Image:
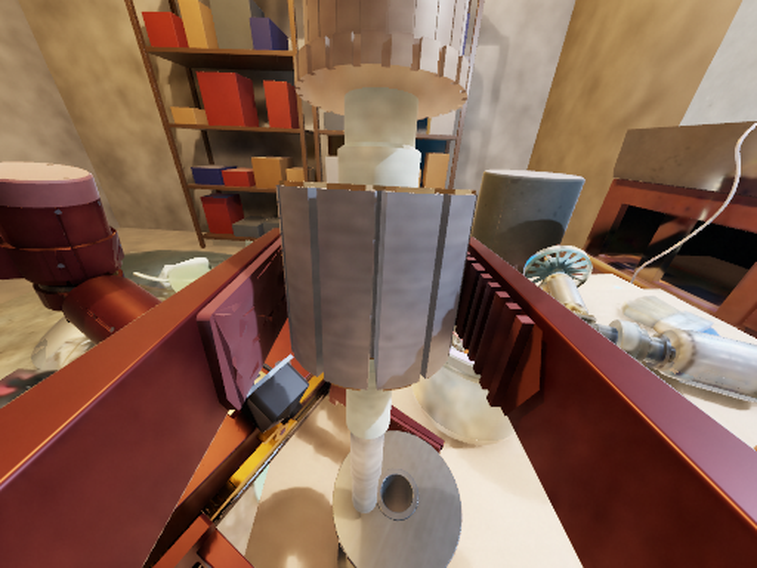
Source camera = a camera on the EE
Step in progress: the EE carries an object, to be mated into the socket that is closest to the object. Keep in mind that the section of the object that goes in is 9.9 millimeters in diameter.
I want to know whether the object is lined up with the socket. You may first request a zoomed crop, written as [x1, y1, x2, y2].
[280, 408, 440, 568]
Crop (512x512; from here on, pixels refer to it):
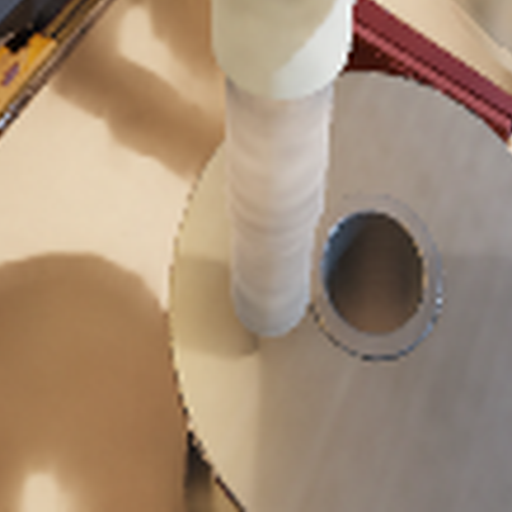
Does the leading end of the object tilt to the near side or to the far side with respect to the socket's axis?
near side
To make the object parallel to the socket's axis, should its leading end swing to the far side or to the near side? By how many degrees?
far side, 7°
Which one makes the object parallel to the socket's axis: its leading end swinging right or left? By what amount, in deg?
0°
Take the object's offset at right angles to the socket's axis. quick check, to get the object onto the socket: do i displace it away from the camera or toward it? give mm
away from the camera, 6 mm
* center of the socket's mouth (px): (373, 269)
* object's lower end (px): (270, 295)
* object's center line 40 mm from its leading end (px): (279, 68)
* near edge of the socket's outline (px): (370, 332)
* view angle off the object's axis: 29°
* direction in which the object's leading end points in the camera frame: [-0.05, 0.93, 0.36]
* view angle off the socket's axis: 23°
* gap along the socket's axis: 4 mm
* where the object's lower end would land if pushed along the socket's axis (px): (270, 308)
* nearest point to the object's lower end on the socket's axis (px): (375, 256)
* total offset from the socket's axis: 15 mm
